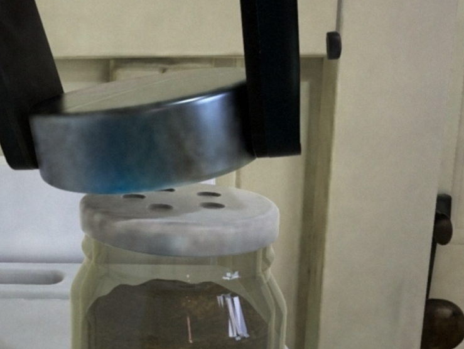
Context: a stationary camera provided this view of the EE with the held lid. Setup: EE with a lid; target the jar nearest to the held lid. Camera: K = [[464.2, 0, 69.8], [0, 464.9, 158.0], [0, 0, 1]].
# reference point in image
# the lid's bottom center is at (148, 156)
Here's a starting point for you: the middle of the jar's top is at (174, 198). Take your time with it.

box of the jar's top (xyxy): [79, 180, 278, 224]
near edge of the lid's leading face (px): (146, 193)
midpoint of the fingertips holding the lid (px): (150, 151)
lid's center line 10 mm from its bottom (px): (141, 108)
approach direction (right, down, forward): [0.01, 0.99, 0.14]
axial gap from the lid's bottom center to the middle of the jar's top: 8.2 mm
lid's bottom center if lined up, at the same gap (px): (175, 157)
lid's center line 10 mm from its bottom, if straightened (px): (148, 106)

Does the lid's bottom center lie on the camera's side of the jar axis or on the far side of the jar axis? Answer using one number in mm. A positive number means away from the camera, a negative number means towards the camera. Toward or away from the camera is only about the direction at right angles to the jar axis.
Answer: 1.6

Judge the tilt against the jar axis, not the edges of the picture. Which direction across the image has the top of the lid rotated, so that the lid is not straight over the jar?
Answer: Left

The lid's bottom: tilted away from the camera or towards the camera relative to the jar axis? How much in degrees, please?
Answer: away, 8.0°

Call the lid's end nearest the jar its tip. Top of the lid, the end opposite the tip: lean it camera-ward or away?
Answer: Away
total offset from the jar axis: 5.7 mm
